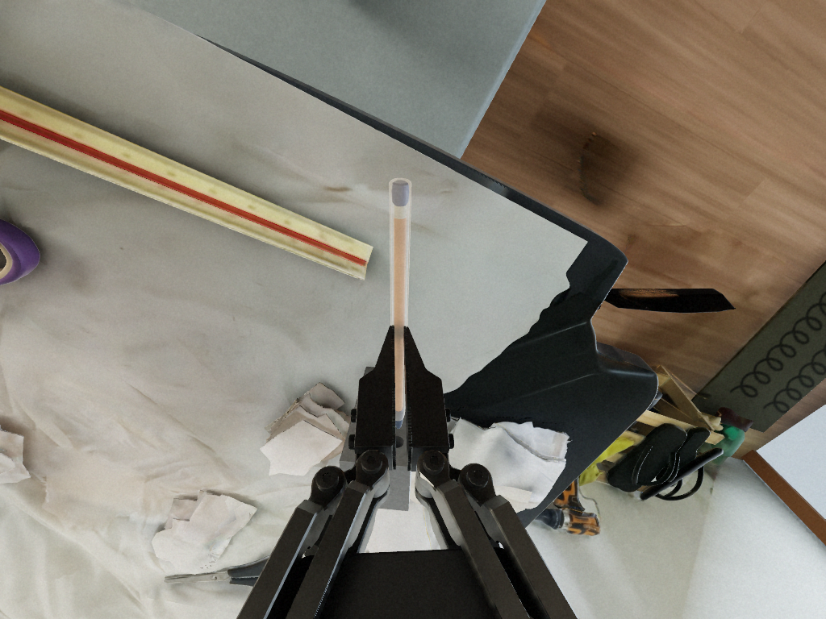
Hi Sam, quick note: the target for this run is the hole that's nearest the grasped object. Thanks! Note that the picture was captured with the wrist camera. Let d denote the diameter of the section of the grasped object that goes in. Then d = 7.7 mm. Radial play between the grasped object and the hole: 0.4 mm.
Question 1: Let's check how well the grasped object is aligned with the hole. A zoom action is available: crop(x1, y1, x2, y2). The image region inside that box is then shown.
crop(350, 380, 450, 480)
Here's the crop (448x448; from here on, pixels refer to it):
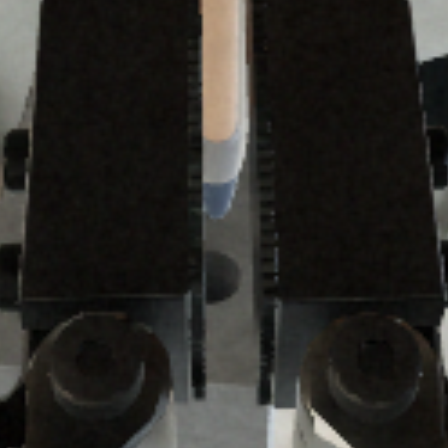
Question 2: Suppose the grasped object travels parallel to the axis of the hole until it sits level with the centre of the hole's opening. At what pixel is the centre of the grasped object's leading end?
[214, 299]
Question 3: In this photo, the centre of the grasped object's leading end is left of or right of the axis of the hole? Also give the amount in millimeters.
0.6 mm right
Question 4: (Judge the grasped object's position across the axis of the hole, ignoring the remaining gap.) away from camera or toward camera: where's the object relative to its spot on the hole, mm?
toward camera, 3.6 mm
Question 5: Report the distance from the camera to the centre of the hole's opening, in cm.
23.5 cm
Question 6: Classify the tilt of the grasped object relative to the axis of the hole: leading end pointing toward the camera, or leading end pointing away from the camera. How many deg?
5 deg away
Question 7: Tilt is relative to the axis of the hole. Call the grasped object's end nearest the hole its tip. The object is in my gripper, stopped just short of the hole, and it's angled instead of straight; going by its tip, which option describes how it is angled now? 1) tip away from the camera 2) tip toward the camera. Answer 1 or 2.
1
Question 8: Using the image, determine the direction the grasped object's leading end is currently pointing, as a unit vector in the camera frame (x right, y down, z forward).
[-0.03, 0.80, 0.60]
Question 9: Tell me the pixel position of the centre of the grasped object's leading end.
[216, 215]
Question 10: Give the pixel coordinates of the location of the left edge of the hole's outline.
[179, 277]
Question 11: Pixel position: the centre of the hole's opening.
[210, 277]
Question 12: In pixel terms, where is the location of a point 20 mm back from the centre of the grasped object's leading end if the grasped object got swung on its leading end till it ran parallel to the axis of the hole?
[217, 108]
